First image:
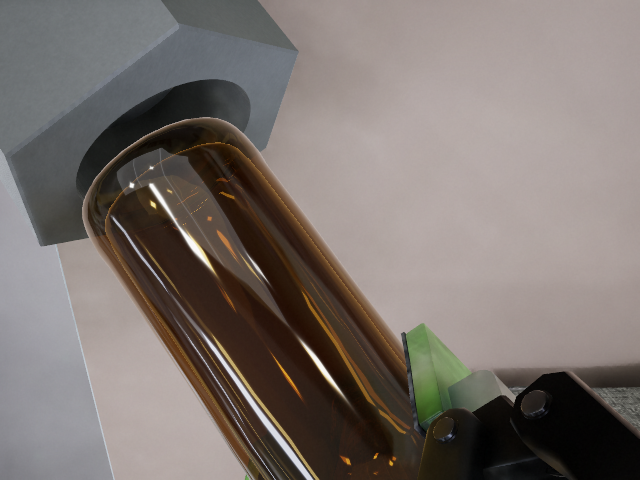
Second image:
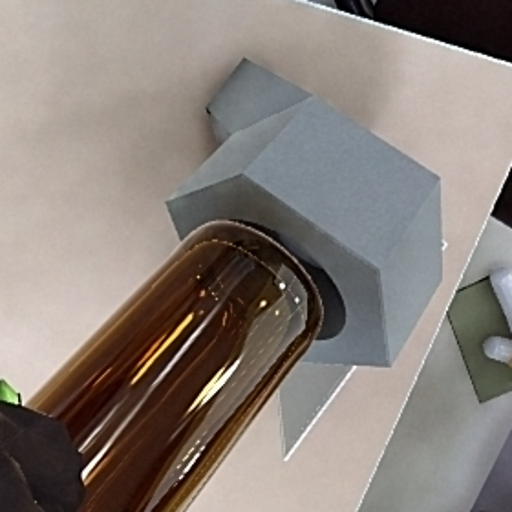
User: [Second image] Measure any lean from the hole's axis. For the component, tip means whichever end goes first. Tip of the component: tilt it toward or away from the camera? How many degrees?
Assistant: Away, 1.7°
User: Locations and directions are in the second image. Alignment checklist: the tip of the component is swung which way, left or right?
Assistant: right
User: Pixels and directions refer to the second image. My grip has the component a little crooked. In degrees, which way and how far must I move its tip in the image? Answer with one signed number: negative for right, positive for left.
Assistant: 1.7°
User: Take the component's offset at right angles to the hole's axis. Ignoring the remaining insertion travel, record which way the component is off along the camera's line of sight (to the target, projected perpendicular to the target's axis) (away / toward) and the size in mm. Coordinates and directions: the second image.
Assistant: Toward, 4.3 mm
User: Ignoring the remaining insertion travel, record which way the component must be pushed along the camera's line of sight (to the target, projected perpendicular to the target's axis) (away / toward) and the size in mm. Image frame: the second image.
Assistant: Away, 4.3 mm
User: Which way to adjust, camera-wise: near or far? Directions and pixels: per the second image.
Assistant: Far.
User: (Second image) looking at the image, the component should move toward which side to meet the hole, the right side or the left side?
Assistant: the right side
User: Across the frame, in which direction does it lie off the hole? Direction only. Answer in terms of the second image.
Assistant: left
